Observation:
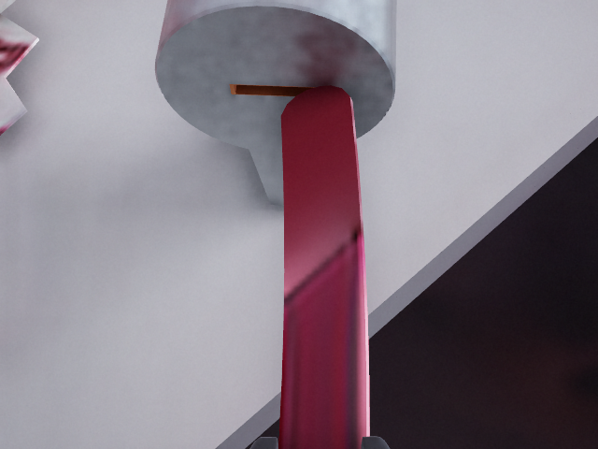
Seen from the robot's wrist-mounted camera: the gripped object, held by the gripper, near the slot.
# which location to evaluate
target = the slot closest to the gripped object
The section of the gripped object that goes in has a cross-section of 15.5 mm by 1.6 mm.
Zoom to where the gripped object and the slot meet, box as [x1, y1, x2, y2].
[140, 0, 460, 320]
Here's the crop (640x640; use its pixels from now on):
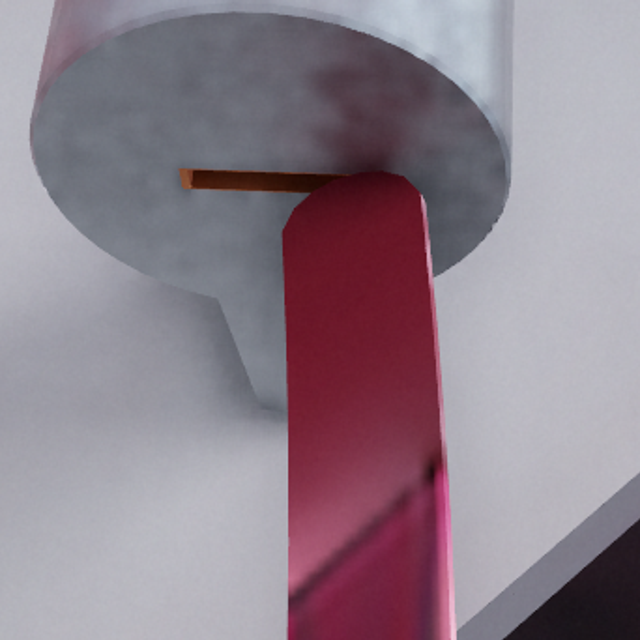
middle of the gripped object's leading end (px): (355,178)
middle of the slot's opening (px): (269,181)
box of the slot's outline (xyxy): [187, 169, 351, 193]
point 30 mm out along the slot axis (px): (242,437)
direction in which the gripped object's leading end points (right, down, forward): [0.01, -0.90, 0.44]
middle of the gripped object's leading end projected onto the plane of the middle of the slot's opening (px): (355,176)
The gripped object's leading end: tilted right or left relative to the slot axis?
left
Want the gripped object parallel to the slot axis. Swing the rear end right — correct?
no
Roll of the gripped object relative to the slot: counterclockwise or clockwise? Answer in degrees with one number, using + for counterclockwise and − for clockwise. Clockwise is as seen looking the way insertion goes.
19
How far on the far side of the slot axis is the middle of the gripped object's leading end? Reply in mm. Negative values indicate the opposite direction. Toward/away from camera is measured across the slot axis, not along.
-2.4
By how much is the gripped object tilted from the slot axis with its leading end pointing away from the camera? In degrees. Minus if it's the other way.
1
